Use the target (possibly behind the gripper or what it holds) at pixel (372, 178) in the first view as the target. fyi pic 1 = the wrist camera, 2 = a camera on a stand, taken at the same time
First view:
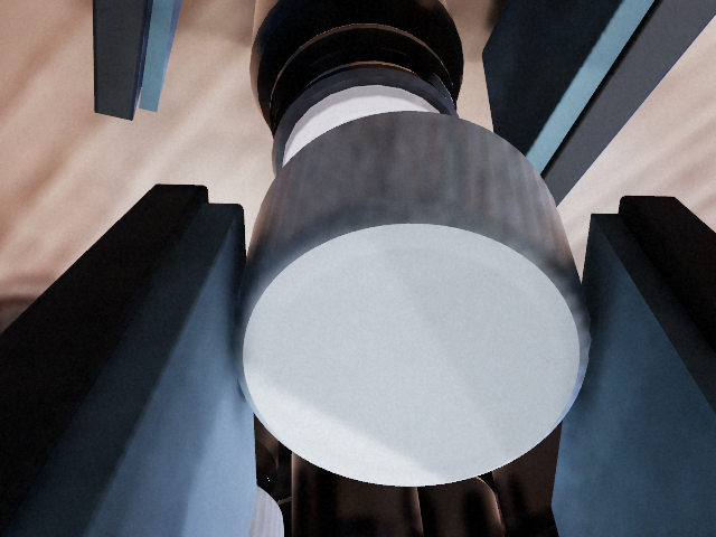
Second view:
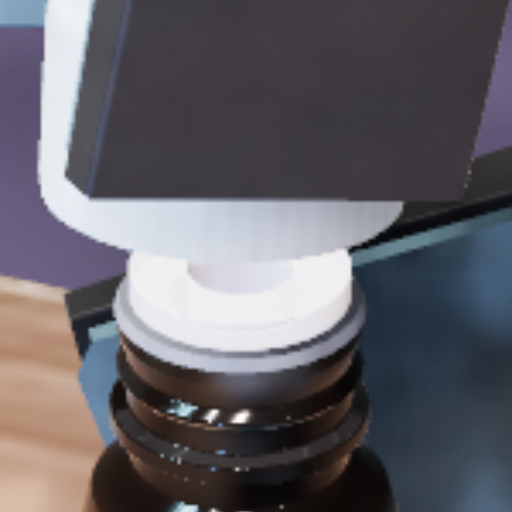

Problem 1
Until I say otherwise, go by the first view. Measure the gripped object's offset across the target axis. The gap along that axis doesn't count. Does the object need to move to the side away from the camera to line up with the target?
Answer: No
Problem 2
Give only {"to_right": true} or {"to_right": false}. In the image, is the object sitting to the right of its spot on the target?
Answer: {"to_right": true}
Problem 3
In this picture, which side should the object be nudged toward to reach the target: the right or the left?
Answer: It should be nudged toward the left.
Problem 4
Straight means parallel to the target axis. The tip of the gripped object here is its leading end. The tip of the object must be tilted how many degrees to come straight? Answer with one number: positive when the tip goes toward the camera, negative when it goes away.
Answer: +6°
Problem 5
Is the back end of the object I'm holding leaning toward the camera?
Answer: Yes.
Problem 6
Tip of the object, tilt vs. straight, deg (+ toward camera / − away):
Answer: -6°
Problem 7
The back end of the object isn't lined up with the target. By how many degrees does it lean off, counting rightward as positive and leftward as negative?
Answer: -5°
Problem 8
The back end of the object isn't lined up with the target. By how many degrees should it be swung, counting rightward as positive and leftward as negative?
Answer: +5°
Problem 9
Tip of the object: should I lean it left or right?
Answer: Left.
